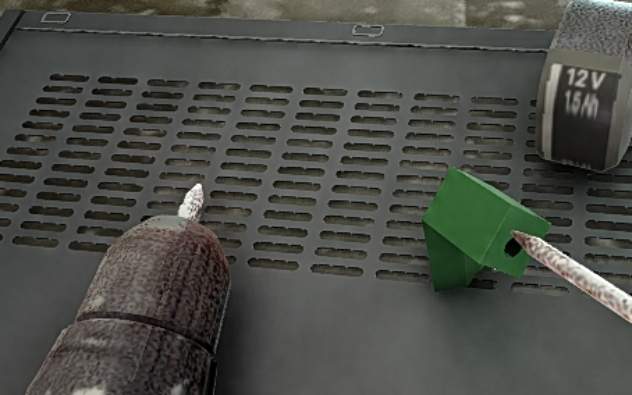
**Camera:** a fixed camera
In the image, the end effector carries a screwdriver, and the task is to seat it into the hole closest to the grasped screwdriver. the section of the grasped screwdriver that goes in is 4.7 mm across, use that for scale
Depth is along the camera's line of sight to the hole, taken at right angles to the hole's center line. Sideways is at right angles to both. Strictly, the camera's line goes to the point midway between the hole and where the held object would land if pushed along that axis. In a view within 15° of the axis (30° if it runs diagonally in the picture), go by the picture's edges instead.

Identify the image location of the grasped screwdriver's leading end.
(511, 231)
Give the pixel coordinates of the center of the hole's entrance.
(513, 247)
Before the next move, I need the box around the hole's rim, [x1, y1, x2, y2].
[504, 236, 522, 257]
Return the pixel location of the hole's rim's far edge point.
(519, 251)
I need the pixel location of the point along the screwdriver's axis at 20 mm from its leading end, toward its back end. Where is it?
(563, 265)
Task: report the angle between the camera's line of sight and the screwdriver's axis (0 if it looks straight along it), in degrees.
47
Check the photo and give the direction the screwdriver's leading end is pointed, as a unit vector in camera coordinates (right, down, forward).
[-0.52, -0.38, 0.77]
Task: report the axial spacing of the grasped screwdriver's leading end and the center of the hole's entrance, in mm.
4
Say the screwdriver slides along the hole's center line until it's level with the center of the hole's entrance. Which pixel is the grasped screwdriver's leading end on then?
(501, 224)
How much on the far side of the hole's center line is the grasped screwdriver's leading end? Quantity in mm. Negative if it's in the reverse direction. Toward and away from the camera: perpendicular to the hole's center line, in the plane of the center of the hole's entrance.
-9
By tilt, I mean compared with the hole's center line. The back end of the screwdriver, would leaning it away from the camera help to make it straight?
Yes
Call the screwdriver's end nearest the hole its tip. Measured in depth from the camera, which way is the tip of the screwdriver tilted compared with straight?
Away from the camera
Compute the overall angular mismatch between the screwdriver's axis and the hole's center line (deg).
3
